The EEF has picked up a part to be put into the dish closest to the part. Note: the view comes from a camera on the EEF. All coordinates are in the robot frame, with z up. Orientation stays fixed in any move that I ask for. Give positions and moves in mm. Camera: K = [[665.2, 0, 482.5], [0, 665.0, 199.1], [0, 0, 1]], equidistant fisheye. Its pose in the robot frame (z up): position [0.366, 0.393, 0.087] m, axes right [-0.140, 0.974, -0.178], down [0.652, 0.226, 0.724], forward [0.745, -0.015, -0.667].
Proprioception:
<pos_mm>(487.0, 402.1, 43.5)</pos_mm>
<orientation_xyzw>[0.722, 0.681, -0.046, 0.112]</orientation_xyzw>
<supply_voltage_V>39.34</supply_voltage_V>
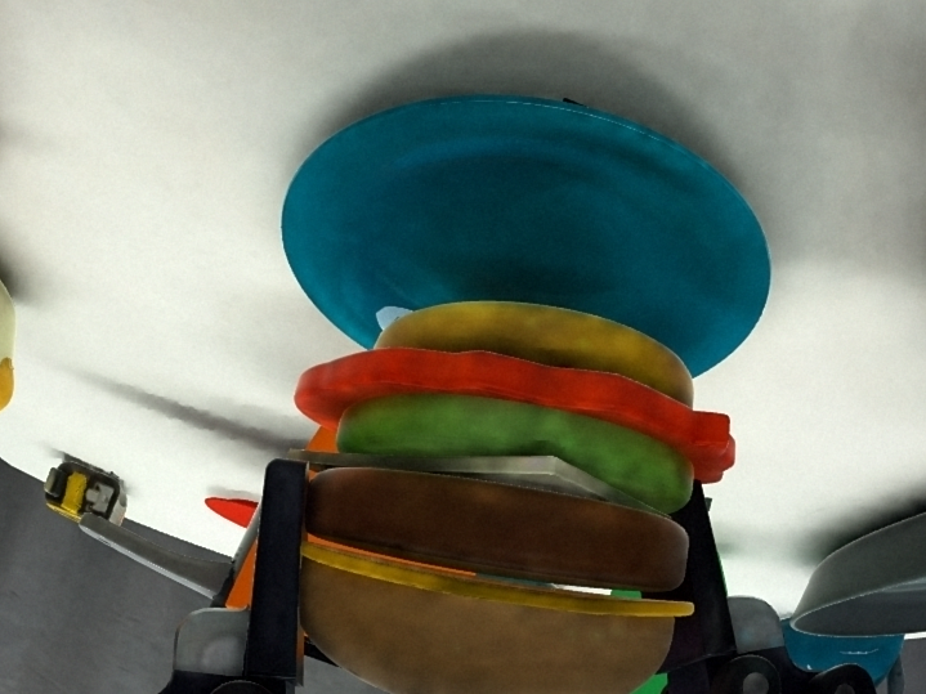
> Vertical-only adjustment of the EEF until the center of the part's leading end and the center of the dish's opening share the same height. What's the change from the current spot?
(0.0, 0.0, -12.4)
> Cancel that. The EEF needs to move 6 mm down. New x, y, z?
(487.0, 402.1, 37.5)
